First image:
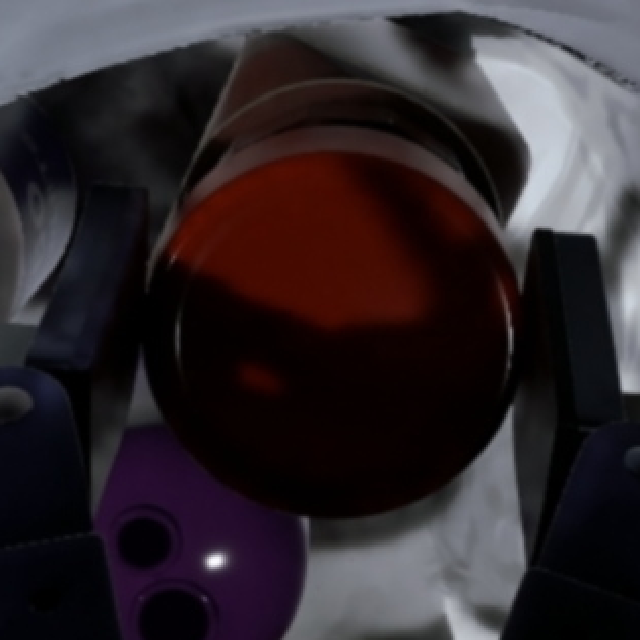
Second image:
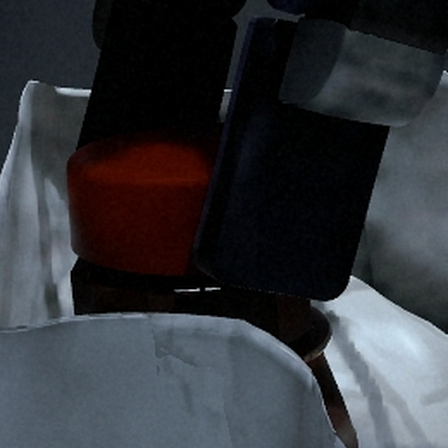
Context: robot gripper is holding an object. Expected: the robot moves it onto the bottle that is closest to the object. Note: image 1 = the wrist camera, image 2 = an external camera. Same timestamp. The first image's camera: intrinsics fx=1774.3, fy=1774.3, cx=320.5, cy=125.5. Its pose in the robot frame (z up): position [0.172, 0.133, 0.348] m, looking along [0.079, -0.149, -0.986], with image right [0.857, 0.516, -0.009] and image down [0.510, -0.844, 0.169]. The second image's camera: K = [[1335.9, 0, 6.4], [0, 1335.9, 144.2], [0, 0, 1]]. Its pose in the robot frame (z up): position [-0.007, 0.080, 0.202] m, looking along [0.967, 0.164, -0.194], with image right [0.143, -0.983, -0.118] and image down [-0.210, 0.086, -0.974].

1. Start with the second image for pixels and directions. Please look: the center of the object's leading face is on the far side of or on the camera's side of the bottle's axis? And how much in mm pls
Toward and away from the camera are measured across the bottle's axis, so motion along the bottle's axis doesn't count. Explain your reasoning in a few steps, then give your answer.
The second image: leading end at (208, 235), bottle at (188, 257)
The first image: leading end at (334, 304), bottle at (337, 268)
Let g be the gap along the axis, d the offset away from the second image's camera, and s the offset to the right in the second image
s ≈ 3.5 mm
In the second image it looks 3.1 mm out along the axis: 0.96 g + 0.29 d = 3.1
In the first image it looks -0.4 mm across the axis (right is positive): 0.87 d - 0.49 s = -0.4
Solving: g = 2.8 mm, d = 1.5 mm
Final answer: Far side, 1.5 mm
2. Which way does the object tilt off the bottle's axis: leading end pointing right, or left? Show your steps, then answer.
Leading end at (208, 235)
10 mm back along its center line: (204, 174)
If it were straight, that would be at (202, 175)
The difference has a component of 2.2 px right
At about 6.4 px/mm, that's 2.2 / 6.4 = 0.3 mm
Its rear end leans asin(0.3 / 10) = 2° that way, so its leading end points left
Final answer: Left
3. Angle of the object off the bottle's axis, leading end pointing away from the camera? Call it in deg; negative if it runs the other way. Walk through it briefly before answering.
If it were straight, the object would be seen about 74° from end-on
It's seen about 75° from end-on
Its rear end leans 75 - 74 = 1° away from the camera, so its leading end points towards the camera
Final answer: -1
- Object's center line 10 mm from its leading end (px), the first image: (334, 331)
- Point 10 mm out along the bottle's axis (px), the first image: (337, 290)
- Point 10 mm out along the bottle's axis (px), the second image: (182, 196)
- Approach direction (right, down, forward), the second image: [0.12, 0.97, 0.19]
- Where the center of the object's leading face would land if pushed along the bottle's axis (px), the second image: (209, 252)
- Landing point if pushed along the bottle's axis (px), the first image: (334, 298)
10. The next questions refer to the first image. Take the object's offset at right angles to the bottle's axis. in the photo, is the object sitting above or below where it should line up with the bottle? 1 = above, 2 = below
2
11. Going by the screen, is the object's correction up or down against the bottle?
The correction is up on the screen.
